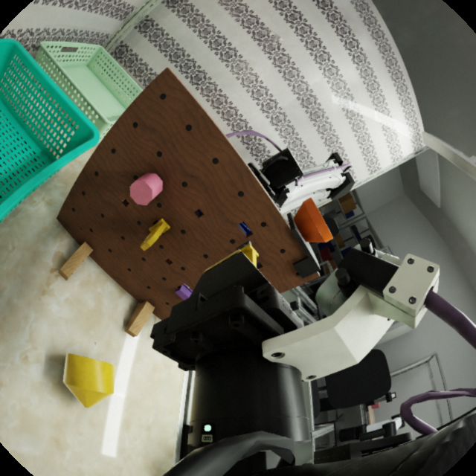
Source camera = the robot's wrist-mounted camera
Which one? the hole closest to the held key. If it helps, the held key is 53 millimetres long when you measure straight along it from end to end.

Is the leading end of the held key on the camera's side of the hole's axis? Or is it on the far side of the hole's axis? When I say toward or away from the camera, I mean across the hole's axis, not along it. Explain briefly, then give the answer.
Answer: Leading end at (243, 245), hole at (244, 229)
Gap along the axis ≈ 21.9 mm
Pushed straight in, it lands at (245, 233)
Its miss has a component of 3.6 px away from the camera
Scale that way ≈ 0.8 px/mm
Offset = 3.6 / 0.8 = 4.5 mm
So: far side
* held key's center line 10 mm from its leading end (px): (243, 251)
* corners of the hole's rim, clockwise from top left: (236, 225), (243, 221), (253, 234), (246, 237)
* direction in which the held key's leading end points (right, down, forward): [0.04, -0.55, 0.83]
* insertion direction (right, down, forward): [0.11, -0.55, 0.83]
